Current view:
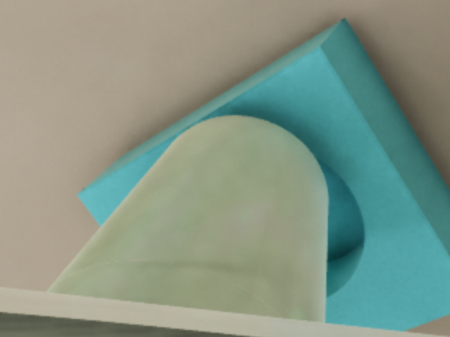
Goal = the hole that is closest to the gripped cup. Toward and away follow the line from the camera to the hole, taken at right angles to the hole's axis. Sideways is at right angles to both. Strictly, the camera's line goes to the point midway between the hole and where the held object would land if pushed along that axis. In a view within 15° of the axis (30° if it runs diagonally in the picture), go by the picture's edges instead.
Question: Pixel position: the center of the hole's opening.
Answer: (273,228)

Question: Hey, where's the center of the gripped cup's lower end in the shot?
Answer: (242,194)

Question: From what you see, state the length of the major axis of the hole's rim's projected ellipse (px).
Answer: 183

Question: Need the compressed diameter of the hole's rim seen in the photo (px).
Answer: 154

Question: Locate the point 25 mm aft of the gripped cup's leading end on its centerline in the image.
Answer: (229,227)

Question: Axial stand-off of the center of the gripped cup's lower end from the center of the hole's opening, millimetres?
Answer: 12 mm

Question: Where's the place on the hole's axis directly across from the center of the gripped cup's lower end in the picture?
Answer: (265,241)

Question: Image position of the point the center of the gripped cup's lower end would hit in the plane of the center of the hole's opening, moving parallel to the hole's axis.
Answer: (251,181)

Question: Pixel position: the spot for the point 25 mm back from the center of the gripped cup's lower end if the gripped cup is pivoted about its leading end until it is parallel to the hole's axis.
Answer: (219,224)

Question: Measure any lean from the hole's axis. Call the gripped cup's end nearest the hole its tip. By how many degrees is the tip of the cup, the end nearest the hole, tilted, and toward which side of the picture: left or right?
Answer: 8.1° to the left

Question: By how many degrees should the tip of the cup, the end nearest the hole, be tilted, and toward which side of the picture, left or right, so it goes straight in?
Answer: 8.1° to the right

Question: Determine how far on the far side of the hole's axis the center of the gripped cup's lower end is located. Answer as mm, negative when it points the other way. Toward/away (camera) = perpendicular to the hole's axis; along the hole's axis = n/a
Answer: -12
